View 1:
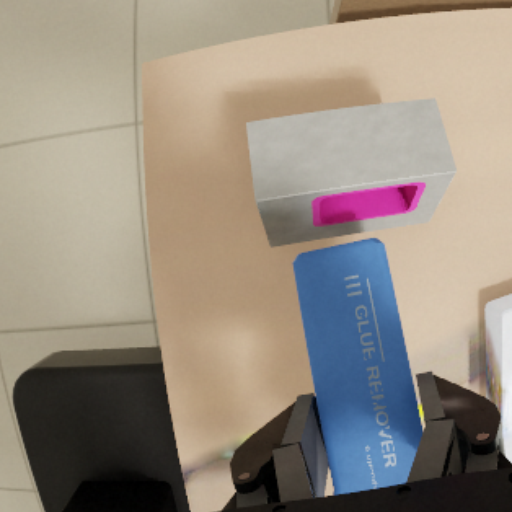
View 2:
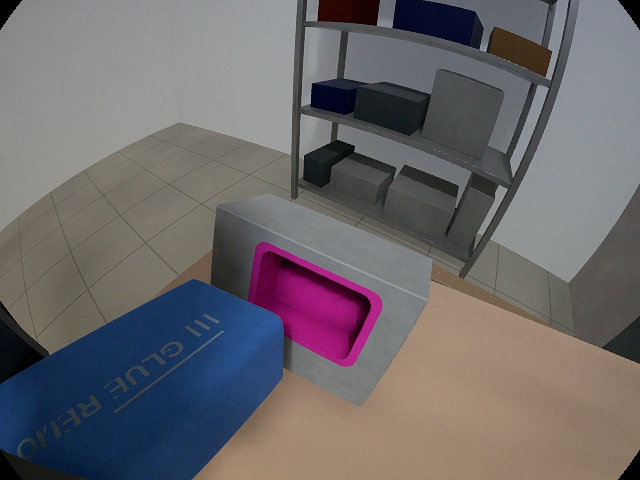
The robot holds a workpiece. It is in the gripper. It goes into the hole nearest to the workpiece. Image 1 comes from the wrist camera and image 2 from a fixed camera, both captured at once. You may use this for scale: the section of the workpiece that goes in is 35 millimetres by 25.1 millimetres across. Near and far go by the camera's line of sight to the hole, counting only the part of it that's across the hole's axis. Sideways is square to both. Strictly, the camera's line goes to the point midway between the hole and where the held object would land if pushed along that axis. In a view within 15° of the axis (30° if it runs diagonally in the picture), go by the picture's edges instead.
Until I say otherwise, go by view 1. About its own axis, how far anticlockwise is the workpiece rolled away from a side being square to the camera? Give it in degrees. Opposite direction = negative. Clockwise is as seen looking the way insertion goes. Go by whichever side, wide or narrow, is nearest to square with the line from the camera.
5
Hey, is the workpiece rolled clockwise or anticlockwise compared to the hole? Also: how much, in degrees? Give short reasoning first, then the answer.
Across its leading end, its midline runs from (299, 261) to (381, 243)
Matched to the hole, that would run from (298, 259) to (381, 245)
So it's rolled about 10° anticlockwise
=> Anticlockwise, 10°
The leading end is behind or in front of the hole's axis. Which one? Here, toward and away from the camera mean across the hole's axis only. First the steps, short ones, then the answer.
View 1: leading end at (340, 252), hole at (367, 205)
View 2: leading end at (238, 325), hole at (304, 308)
Let g be the gap along the axis, d the offset away from view 1's camera, and s the offset to the right in view 1
s ≈ -14.0 mm
In view 1 it looks 15.8 mm out along the axis: 0.93 g + 0.36 d + 0.01 s = 15.8
In view 2 it looks -10.2 mm across the axis (right is positive): 0.48 d + 0.88 s = -10.2
Solving: g = 15.4 mm, d = 4.4 mm
=> Behind
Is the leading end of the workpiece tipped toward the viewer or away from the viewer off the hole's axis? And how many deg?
Toward, 1°
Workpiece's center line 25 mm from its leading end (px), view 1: (352, 315)
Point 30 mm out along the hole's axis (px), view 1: (382, 278)
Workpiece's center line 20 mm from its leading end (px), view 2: (191, 363)
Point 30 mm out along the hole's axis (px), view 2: (246, 366)
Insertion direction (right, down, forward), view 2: [0.41, -0.26, 0.87]
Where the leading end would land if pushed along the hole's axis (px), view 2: (267, 303)
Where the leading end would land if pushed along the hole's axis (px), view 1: (333, 215)
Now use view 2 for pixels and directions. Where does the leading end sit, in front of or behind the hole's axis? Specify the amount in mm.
Behind, 11.2 mm
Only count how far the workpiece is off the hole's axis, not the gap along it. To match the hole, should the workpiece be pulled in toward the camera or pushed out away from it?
Pulled in
